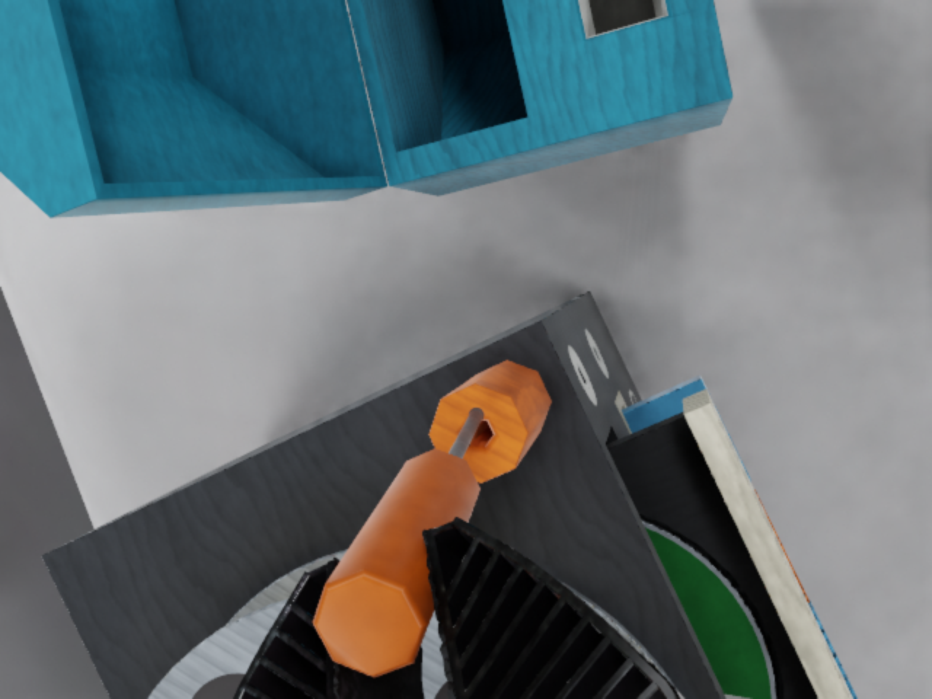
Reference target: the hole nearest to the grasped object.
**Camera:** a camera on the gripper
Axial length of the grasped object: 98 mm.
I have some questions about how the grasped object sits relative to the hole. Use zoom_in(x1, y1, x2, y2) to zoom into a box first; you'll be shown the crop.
zoom_in(410, 350, 560, 500)
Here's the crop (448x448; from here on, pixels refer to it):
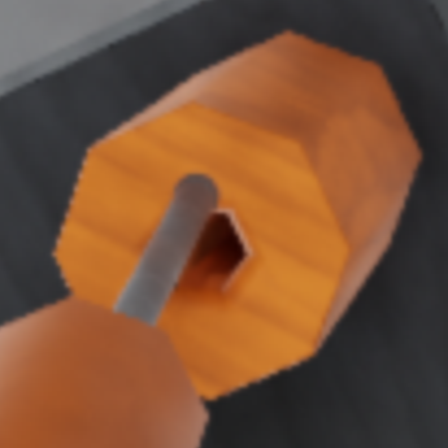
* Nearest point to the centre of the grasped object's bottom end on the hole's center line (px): (192, 259)
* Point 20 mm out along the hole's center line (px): (142, 308)
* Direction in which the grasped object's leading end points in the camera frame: [0.15, -0.21, 0.97]

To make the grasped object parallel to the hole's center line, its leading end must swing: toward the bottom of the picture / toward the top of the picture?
Down

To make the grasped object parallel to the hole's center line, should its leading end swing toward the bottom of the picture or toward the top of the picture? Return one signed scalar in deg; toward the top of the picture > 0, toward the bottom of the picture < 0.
-6

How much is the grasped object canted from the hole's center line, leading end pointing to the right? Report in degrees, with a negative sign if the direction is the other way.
-3
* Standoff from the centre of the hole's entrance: 3 mm
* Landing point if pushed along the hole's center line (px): (206, 183)

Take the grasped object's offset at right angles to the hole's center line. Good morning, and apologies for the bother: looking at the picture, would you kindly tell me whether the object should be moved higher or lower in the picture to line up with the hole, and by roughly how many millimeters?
Lower, by 5 mm

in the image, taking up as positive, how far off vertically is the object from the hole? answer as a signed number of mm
+5 mm
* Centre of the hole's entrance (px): (199, 251)
